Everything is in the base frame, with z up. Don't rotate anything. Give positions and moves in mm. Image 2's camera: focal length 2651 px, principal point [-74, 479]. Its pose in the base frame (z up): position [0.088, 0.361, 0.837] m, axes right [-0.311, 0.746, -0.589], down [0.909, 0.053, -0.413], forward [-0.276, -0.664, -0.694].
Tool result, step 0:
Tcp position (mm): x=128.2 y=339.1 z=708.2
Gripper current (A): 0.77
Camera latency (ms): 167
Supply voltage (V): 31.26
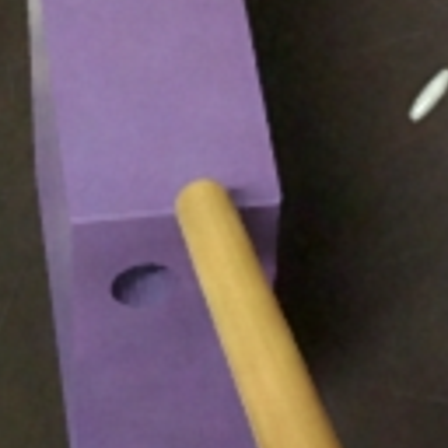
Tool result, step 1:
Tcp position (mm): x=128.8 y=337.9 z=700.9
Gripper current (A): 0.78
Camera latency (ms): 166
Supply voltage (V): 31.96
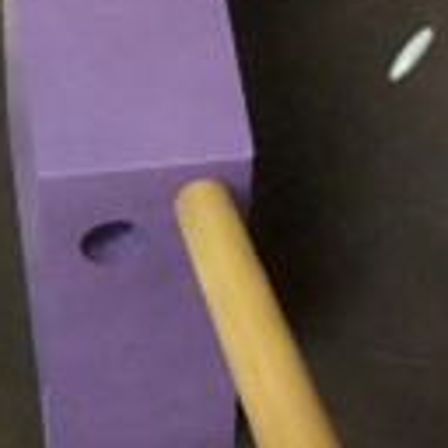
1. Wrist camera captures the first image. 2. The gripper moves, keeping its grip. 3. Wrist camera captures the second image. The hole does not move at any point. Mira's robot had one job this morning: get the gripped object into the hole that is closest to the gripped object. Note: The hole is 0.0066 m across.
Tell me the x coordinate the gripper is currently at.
128.8 mm

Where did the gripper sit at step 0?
x=128.2 y=339.1 z=708.2
